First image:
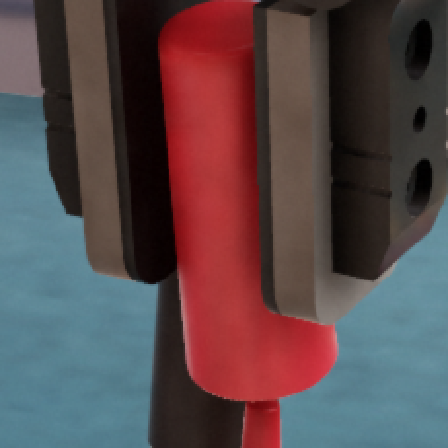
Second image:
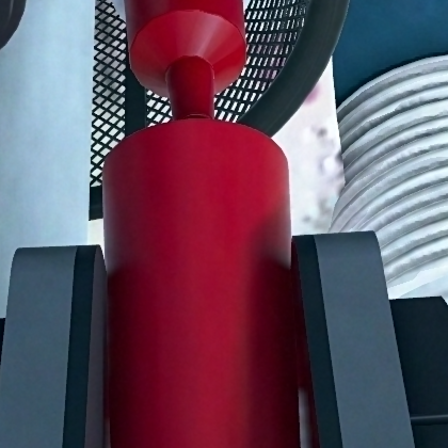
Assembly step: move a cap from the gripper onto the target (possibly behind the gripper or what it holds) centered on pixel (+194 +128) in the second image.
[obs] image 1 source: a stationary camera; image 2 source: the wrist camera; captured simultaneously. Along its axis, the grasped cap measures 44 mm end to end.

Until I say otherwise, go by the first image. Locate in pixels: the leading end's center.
[262, 358]
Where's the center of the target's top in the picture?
[262, 402]
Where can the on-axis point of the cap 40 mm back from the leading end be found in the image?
[226, 54]
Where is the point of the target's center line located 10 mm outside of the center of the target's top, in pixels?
[263, 323]
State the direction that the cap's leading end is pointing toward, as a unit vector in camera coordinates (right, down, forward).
[0.09, 0.87, 0.48]
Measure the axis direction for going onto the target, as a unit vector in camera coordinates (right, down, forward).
[-0.01, 0.95, 0.32]
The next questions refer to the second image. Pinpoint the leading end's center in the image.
[195, 171]
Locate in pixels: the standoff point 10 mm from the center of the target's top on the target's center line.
[196, 203]
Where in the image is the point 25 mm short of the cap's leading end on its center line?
[204, 424]
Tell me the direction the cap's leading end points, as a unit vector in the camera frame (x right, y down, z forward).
[-0.04, -0.85, 0.52]
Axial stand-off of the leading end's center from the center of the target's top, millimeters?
6 mm
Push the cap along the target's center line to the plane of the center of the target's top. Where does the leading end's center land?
[193, 129]
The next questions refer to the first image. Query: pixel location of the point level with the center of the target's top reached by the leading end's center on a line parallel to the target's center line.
[262, 402]
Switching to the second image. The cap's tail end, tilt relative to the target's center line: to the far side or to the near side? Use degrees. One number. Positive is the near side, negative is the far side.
-12
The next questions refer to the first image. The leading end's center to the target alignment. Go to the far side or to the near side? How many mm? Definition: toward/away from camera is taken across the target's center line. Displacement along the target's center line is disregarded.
0 mm
